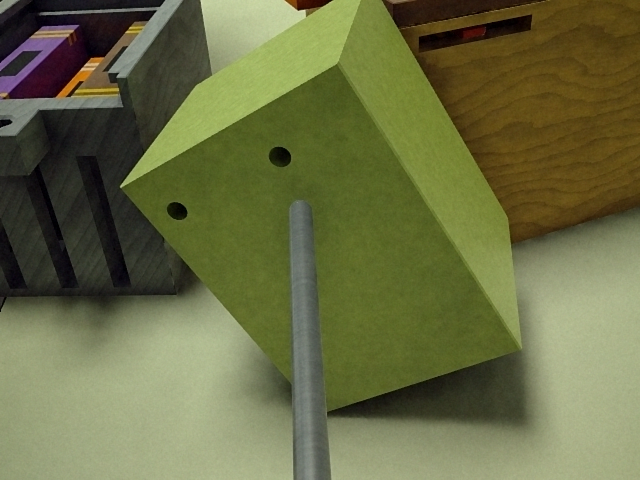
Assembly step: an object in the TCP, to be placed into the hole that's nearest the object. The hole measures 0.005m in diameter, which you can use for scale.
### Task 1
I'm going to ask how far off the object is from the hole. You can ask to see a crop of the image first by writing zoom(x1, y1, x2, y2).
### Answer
zoom(200, 70, 440, 310)
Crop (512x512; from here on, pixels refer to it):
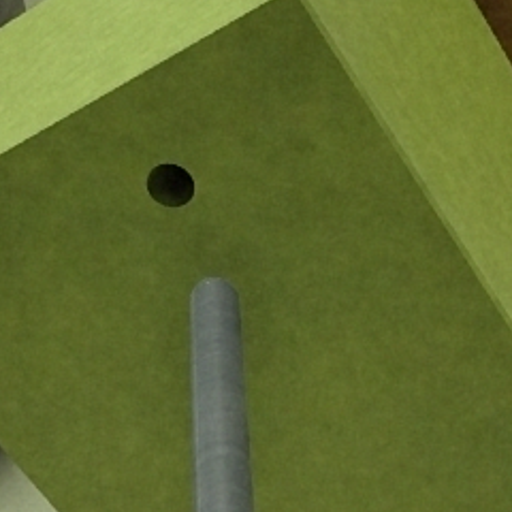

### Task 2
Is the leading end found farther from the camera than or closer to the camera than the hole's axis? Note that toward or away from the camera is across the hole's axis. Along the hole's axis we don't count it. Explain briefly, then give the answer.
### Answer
Leading end at (214, 289), hole at (170, 185)
Gap along the axis ≈ 19.4 mm
Pushed straight in, it lands at (248, 186)
Its miss has a component of 27.4 px closer to the camera
Scale that way ≈ 8.55 px/mm
Offset = 27.4 / 8.55 = 3.2 mm
So: Closer

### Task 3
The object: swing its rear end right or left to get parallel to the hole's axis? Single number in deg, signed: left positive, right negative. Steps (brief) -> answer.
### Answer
Leading end at (214, 289)
20 mm back along its center line: (219, 413)
If it were straight, that would be at (168, 424)
The difference has a component of 42.8 px right
At about 12.63 px/mm, that's 42.8 / 12.63 = 3.4 mm
Its rear end leans asin(3.4 / 20) = 10° that way, so its leading end points left
So: 10

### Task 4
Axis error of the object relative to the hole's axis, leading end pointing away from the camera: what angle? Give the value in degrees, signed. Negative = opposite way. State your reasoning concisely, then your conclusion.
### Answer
Leading end at (214, 289)
20 mm back along its center line: (219, 413)
If it were straight, that would be at (168, 424)
The difference has a component of 24.5 px closer to the camera
At about 9.81 px/mm, that's 24.5 / 9.81 = 2.5 mm
Its rear end leans asin(2.5 / 20) = 7° that way, so its leading end points farther from the camera
So: 7

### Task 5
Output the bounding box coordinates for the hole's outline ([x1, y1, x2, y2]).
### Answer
[146, 163, 194, 207]

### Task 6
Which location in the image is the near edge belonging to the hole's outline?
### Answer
(177, 165)
